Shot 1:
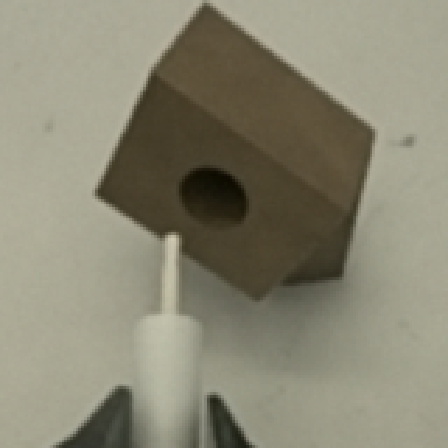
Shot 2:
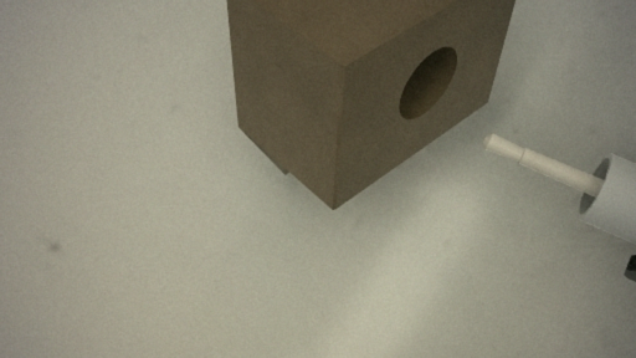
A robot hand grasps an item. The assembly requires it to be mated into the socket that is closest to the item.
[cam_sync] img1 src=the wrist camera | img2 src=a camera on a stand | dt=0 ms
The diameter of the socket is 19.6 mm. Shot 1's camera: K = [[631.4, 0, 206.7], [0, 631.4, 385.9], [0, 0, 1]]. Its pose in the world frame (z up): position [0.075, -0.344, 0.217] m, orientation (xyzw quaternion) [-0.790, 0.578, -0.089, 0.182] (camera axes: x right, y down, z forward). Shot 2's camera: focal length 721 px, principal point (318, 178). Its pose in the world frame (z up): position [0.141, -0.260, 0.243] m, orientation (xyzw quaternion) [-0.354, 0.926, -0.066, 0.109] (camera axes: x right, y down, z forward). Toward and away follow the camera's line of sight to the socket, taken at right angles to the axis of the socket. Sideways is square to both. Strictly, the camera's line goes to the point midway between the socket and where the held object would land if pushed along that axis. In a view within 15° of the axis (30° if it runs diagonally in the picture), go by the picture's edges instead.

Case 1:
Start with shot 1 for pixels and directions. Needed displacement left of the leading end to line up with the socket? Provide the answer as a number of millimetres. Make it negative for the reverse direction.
-4.8

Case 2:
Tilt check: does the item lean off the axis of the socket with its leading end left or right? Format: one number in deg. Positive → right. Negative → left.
-23

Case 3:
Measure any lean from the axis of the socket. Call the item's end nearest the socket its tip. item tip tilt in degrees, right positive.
-23

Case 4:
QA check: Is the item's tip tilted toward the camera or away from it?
The tip is tilted 11° toward the camera.

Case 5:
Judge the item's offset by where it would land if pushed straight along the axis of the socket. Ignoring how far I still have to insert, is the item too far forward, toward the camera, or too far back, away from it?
It's too far forward.

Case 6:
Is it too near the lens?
Yes

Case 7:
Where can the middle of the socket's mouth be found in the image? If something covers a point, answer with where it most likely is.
(213, 199)

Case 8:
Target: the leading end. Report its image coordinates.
(172, 235)

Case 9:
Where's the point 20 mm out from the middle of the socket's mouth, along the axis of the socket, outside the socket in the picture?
(188, 246)

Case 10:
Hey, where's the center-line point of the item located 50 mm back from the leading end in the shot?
(165, 432)

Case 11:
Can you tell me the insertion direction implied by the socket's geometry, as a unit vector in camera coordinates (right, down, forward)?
[0.32, -0.76, 0.56]

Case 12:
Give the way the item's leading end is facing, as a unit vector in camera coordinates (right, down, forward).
[0.01, -0.95, 0.31]

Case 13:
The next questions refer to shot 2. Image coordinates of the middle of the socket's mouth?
(428, 84)

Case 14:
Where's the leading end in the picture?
(484, 139)

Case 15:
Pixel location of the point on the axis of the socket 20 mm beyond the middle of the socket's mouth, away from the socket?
(495, 130)

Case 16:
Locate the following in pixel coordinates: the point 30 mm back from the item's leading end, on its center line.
(617, 196)

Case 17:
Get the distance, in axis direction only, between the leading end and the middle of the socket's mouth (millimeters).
20.6 mm

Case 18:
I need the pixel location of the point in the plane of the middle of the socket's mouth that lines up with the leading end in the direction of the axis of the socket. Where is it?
(414, 90)

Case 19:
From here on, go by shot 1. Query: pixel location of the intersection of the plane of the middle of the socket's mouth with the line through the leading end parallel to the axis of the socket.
(200, 186)

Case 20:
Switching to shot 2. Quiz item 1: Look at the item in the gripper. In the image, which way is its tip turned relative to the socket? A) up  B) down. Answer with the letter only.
B

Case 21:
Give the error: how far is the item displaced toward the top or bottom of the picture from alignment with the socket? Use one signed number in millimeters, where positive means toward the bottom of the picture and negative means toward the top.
+2.9 mm

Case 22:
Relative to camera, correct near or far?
Far

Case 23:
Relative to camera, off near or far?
Near
